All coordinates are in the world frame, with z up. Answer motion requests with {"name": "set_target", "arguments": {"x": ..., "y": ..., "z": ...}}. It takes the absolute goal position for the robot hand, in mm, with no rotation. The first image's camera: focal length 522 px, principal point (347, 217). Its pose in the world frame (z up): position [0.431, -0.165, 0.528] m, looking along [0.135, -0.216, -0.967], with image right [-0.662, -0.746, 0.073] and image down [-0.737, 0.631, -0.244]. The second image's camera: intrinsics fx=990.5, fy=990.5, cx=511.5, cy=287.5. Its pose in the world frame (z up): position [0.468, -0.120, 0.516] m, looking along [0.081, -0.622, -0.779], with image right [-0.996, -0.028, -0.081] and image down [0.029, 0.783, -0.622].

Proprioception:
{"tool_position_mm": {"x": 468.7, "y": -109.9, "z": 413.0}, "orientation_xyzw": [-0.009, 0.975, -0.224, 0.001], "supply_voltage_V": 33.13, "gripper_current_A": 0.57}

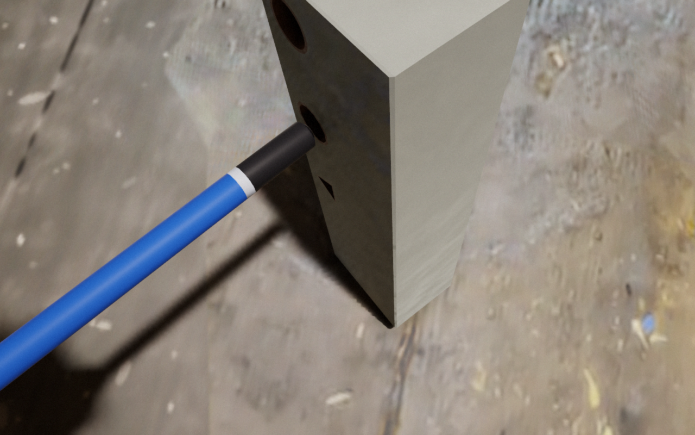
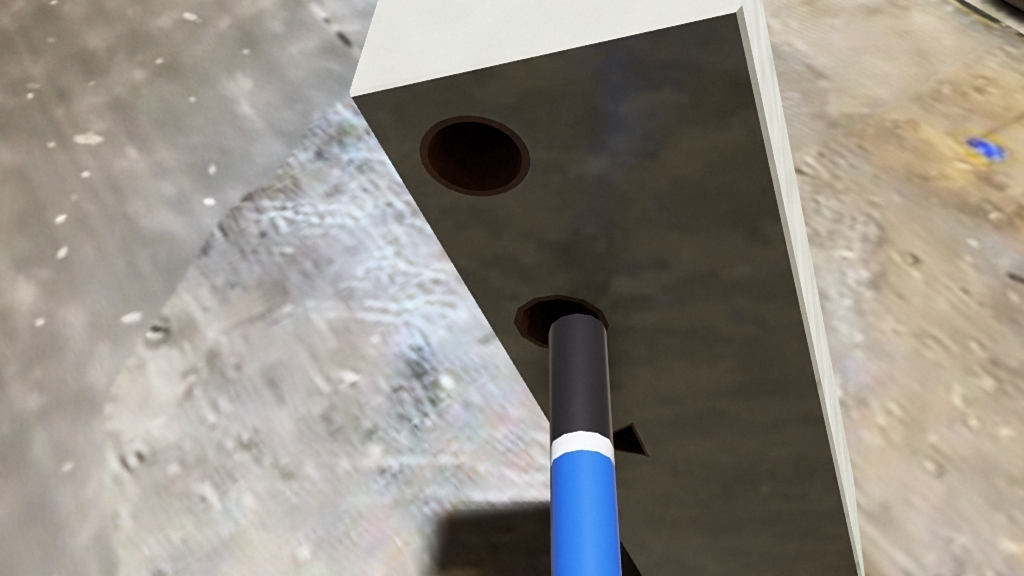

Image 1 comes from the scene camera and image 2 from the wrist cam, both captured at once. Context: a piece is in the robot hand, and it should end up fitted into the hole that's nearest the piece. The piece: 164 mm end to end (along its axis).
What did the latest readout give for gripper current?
0.57 A
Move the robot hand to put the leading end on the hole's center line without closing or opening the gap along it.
{"name": "set_target", "arguments": {"x": 471.2, "y": -110.1, "z": 409.1}}
